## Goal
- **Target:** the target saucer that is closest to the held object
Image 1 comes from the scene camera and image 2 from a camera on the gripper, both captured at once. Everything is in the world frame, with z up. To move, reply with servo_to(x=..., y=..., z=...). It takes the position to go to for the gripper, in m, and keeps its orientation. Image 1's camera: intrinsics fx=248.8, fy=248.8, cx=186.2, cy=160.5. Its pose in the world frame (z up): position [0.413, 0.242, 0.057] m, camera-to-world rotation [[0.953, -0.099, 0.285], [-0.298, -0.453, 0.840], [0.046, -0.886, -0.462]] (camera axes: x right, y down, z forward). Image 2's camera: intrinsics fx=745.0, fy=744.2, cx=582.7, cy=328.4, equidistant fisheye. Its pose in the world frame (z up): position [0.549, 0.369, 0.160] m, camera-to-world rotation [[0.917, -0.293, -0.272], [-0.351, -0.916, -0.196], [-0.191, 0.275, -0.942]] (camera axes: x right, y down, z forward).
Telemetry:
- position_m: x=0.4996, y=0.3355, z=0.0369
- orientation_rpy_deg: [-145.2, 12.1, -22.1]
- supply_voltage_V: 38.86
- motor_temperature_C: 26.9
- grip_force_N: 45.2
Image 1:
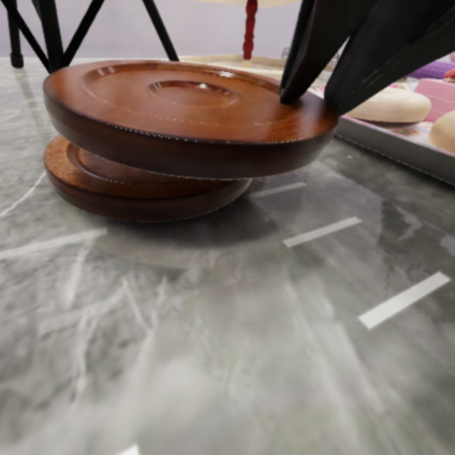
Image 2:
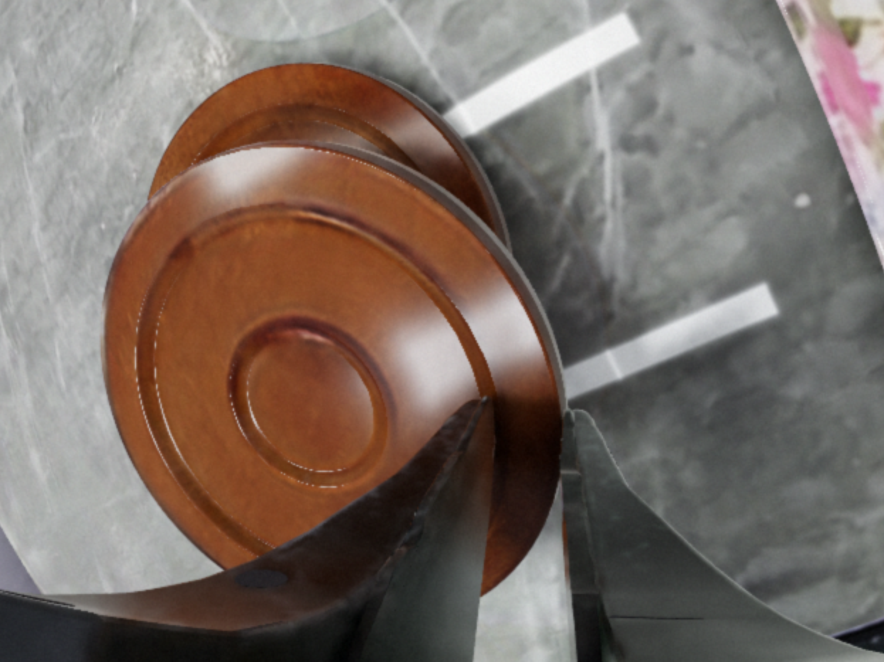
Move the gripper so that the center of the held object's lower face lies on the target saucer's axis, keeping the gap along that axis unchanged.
servo_to(x=0.4883, y=0.3600, z=0.0369)
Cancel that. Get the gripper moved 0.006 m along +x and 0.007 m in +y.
servo_to(x=0.5056, y=0.3425, z=0.0369)
